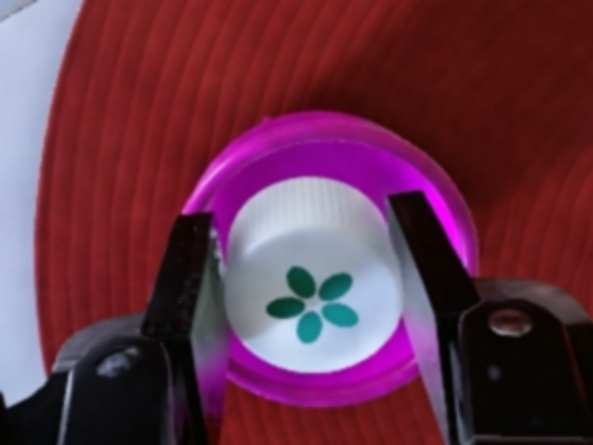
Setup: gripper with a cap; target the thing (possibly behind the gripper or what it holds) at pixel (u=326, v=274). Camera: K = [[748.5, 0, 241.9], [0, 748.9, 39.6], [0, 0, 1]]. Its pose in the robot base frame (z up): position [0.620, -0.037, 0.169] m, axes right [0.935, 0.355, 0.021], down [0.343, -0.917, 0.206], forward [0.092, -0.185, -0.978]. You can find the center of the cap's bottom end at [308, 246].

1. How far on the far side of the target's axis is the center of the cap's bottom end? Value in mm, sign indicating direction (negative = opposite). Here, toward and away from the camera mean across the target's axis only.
-9.0
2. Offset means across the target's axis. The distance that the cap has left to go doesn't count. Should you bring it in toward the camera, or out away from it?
Out away from it
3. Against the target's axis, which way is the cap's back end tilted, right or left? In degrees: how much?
left, 4°
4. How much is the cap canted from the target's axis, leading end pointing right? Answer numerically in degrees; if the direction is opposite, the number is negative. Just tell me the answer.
+4
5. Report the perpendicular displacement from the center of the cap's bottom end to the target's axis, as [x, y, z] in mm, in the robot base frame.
[6.7, -6.3, 0.0]
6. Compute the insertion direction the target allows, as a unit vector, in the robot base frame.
[0.00, 0.00, -1.00]
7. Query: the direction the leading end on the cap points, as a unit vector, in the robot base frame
[0.00, 0.13, -0.99]
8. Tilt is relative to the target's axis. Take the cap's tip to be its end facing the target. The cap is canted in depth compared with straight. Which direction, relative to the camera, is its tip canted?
Toward the camera
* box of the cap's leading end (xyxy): [227, 174, 390, 313]
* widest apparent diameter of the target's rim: 279 px
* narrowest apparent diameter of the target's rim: 254 px
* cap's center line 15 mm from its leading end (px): [313, 300]
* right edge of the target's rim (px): [463, 242]
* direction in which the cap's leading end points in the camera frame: [0.03, -0.33, 0.94]
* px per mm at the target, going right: 5.2
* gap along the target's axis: 4.8 mm
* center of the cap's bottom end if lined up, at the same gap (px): [329, 287]
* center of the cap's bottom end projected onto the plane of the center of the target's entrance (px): [305, 234]
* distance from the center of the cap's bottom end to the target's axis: 9.2 mm
